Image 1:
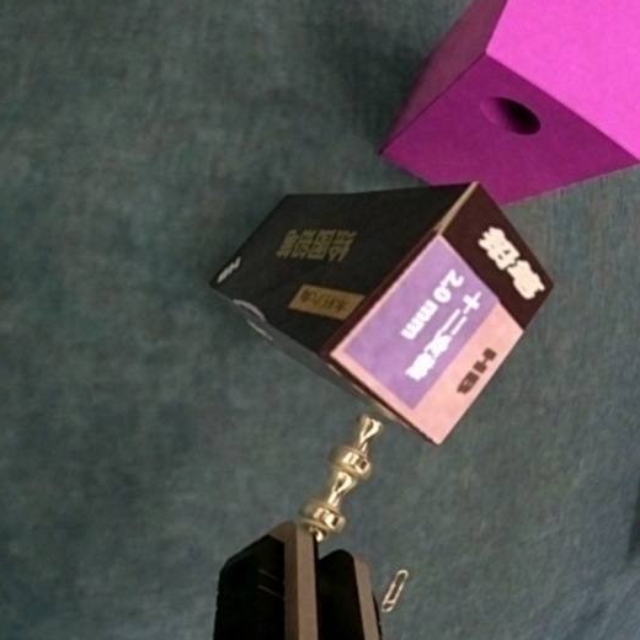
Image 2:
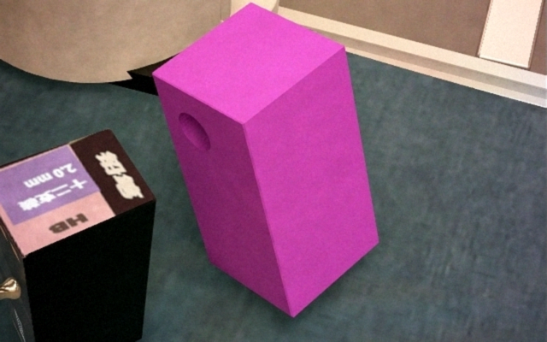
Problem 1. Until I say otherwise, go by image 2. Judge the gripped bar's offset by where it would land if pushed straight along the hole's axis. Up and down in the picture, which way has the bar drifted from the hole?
Down
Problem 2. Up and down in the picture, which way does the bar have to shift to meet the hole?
Up
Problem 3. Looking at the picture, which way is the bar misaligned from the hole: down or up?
Down
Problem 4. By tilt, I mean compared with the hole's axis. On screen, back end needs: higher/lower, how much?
Lower, 19.9°
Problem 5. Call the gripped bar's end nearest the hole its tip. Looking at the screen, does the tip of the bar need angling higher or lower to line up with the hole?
Higher
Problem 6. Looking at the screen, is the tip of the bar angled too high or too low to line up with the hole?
Too low
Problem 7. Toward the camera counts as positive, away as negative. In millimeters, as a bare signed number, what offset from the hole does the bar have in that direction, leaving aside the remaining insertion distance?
-3.0
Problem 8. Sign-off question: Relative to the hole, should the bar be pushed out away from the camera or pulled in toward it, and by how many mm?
In toward the camera, 3.0 mm
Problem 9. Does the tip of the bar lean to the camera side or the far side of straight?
It leans to the far side, by 10.3°.
